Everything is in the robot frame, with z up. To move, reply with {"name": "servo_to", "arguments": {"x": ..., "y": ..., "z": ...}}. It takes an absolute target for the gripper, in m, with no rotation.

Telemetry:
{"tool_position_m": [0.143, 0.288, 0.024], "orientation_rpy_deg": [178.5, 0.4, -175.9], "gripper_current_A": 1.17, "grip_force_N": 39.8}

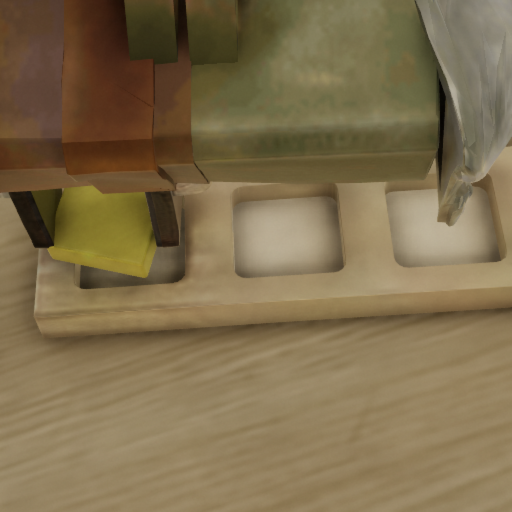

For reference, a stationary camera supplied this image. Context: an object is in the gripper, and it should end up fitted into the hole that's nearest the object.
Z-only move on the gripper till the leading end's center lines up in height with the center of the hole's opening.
{"name": "servo_to", "arguments": {"x": 0.143, "y": 0.288, "z": 0.018}}
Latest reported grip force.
39.8 N
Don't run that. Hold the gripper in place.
{"name": "servo_to", "arguments": {"x": 0.143, "y": 0.288, "z": 0.024}}
